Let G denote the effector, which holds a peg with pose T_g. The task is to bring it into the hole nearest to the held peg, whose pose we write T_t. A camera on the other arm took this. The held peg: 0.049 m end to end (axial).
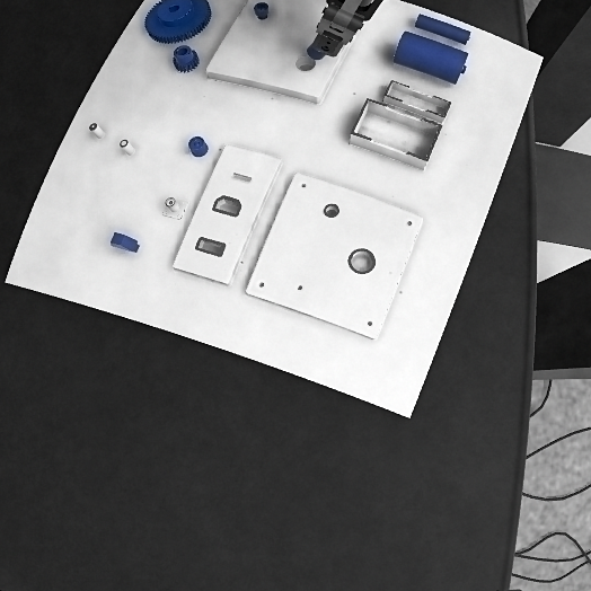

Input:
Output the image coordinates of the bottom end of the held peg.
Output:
(315, 52)

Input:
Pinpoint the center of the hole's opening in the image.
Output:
(305, 63)

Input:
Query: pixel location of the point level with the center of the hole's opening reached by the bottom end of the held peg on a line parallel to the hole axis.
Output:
(315, 57)

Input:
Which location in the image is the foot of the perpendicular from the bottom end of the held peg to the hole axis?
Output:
(305, 58)

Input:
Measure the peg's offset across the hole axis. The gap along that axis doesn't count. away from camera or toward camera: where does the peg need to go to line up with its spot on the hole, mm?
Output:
toward camera, 6.3 mm

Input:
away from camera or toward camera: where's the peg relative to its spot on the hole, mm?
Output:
away from camera, 6.3 mm

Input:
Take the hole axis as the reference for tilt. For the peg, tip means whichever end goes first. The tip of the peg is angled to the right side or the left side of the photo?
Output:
It is angled to the left side.

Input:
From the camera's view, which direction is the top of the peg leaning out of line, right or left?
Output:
Right

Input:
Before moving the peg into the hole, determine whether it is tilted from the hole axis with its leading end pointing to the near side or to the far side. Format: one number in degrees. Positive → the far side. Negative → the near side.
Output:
3
